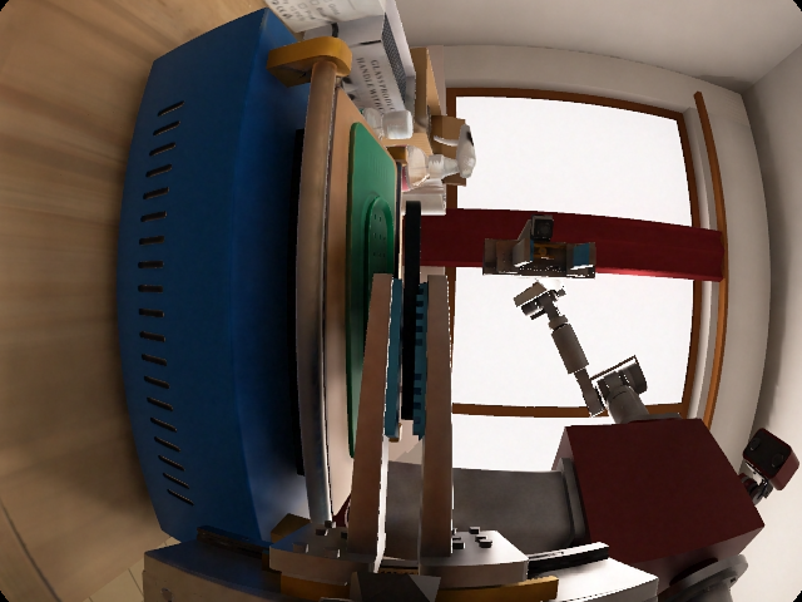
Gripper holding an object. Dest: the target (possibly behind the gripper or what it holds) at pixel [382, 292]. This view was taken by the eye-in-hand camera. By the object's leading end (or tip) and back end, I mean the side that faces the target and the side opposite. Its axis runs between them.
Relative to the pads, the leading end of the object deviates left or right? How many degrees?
Hard to tell from this view: probably between 117 deg left and 84 deg left. I'd look again from closer, or from another side.

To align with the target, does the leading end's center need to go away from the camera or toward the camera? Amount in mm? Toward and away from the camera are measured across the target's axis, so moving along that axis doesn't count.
Can't tell exactly from this view: probably between 6.0 mm toward and 6.0 mm away. A closer look or another angle would help.

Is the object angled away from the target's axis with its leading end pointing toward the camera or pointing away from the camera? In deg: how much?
9 deg toward

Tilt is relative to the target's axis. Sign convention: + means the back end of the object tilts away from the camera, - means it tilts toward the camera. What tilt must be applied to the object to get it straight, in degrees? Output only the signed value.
-9
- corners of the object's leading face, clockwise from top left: (405, 196), (413, 234), (411, 328), (400, 427)
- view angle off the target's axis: 75 deg
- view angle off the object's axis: 89 deg
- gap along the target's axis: 16.2 mm
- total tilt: 9 deg
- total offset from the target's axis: 3.2 mm
